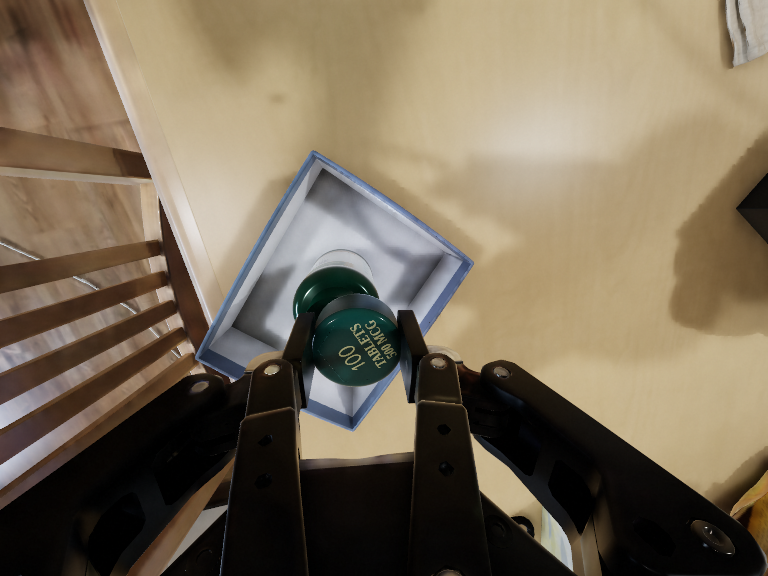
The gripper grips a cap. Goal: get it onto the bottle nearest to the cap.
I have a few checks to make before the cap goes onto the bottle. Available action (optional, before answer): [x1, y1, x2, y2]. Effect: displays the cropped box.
[280, 260, 460, 440]
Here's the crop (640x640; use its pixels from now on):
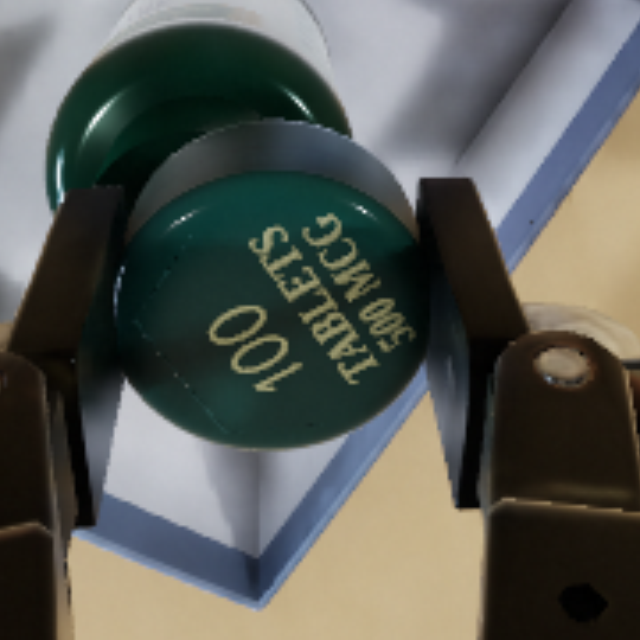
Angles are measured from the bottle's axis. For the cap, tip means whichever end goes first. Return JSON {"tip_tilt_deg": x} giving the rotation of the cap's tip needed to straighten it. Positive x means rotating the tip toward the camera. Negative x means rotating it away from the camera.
{"tip_tilt_deg": -7}
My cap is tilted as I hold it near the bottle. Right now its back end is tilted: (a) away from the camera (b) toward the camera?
a
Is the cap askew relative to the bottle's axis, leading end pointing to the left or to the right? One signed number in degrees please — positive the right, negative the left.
1
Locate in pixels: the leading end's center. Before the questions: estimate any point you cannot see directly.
x=274, y=251
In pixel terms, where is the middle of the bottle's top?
x=193, y=238
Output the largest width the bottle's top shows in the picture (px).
226 px
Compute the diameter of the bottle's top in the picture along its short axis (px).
207 px
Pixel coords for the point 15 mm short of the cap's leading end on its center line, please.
x=273, y=313
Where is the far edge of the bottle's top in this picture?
x=189, y=340
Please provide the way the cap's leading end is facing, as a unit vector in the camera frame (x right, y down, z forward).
[-0.08, -0.37, 0.92]
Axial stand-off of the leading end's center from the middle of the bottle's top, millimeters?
4.7 mm
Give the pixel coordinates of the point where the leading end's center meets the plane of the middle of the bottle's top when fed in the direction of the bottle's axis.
x=273, y=238
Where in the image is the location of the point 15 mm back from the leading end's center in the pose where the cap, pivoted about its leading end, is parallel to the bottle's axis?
x=276, y=301
